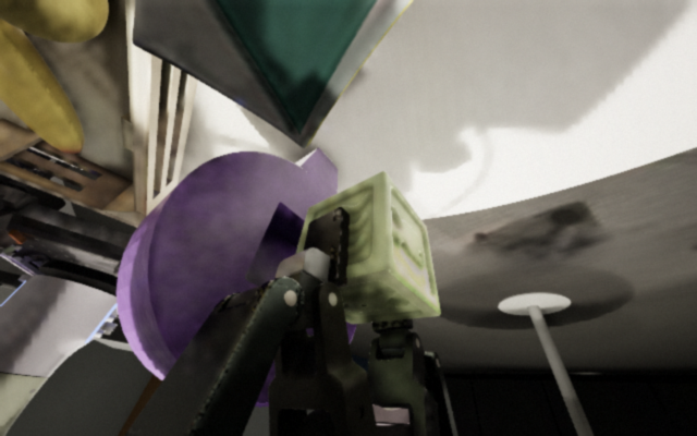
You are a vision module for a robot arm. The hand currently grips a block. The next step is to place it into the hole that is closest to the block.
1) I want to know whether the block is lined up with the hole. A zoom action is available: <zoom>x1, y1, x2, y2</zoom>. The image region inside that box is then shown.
<zoom>180, 140, 460, 420</zoom>
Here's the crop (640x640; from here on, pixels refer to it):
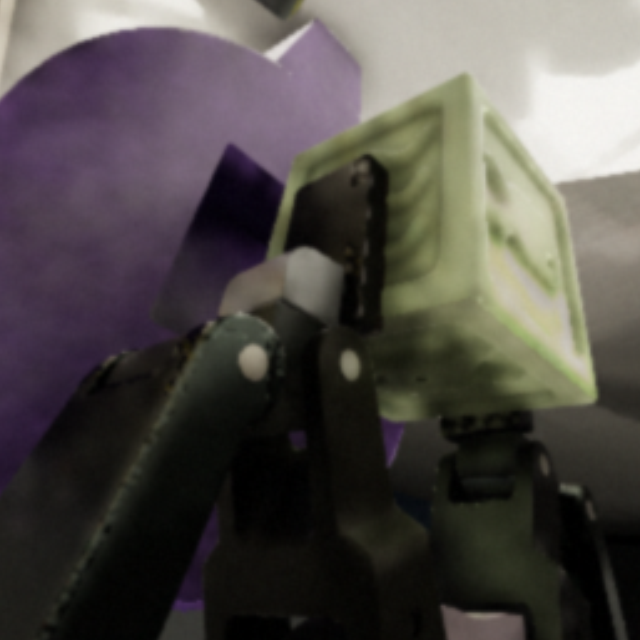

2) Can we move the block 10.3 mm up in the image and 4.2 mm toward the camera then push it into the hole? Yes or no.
Yes. It's already straight, so go ahead.

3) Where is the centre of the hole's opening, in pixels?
[271, 268]

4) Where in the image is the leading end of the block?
[341, 287]

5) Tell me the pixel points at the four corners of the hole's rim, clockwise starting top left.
[228, 140], [348, 237], [315, 401], [146, 319]

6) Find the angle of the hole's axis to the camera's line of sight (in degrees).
43 degrees

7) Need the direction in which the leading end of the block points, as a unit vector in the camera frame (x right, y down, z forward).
[-0.80, 0.32, 0.51]

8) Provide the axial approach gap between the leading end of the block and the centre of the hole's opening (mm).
19.5 mm

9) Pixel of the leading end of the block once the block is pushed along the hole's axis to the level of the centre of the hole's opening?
[290, 301]

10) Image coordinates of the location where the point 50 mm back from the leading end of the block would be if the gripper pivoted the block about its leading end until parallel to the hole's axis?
[516, 240]
